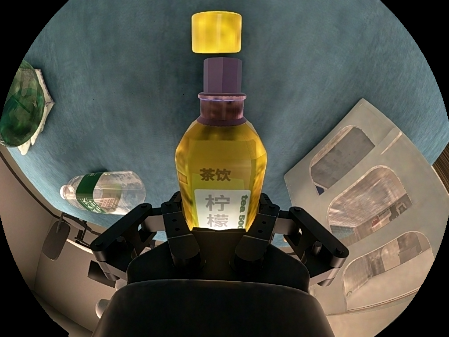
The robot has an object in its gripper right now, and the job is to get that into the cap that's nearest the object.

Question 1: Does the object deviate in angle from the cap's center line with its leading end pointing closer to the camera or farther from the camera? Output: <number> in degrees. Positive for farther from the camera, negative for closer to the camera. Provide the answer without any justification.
15
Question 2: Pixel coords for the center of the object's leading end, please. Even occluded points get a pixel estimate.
(223, 59)
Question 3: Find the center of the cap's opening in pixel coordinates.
(216, 51)
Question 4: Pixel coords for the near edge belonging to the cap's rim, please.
(215, 53)
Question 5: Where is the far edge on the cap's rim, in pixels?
(216, 49)
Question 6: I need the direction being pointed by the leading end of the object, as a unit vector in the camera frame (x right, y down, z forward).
[0.02, -0.85, -0.53]
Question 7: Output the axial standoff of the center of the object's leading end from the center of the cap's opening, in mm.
5.8 mm
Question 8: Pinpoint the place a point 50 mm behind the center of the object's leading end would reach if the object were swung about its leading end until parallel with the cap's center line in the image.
(222, 123)
